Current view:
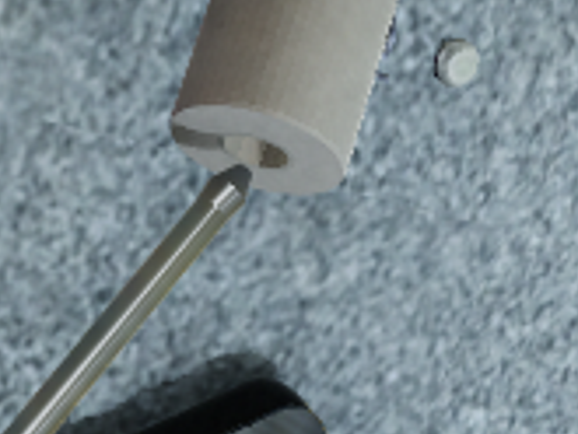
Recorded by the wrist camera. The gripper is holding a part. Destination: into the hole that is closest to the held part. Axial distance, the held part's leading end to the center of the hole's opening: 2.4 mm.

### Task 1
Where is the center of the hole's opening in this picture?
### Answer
[256, 151]
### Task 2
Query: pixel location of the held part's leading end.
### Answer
[244, 169]
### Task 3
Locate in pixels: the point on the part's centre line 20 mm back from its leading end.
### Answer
[128, 316]
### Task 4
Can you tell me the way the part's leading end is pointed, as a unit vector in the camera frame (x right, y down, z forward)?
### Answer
[0.57, -0.75, 0.34]
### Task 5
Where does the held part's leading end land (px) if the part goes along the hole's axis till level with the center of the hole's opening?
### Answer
[251, 148]
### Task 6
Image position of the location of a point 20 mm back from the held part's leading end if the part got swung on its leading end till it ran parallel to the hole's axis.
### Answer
[187, 348]
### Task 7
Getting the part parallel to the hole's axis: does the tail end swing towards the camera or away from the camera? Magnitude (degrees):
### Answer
2° away
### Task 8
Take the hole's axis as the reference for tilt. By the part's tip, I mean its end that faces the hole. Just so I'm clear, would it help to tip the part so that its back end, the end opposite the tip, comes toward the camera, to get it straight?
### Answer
No
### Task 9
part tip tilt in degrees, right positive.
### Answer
19
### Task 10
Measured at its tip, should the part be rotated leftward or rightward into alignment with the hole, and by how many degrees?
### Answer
Leftward, 19°
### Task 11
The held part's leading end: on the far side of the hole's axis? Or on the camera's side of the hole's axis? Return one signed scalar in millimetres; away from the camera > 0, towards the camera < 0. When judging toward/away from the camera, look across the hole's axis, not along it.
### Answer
-0.3
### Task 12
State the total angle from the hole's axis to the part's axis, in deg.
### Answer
19
